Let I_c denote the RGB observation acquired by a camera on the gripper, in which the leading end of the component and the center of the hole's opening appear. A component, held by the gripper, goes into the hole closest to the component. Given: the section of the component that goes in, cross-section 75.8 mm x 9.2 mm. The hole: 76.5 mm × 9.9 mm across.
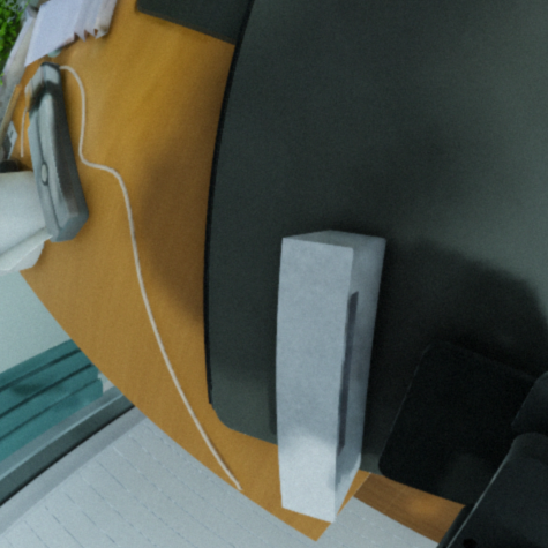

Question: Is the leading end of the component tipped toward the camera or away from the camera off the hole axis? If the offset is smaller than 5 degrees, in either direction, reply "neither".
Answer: toward
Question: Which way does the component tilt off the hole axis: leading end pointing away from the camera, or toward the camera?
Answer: toward
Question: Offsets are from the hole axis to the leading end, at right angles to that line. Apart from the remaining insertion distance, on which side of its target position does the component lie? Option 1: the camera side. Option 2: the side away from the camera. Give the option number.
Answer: 2
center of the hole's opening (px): (346, 379)
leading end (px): (399, 409)
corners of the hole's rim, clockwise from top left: (350, 295), (358, 290), (344, 445), (338, 457)
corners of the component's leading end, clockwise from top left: (427, 341), (425, 349), (375, 468), (379, 457)
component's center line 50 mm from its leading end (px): (499, 447)
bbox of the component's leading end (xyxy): [375, 341, 427, 468]
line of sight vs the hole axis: 75 degrees
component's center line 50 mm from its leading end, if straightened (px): (507, 431)
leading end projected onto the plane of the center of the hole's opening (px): (350, 398)
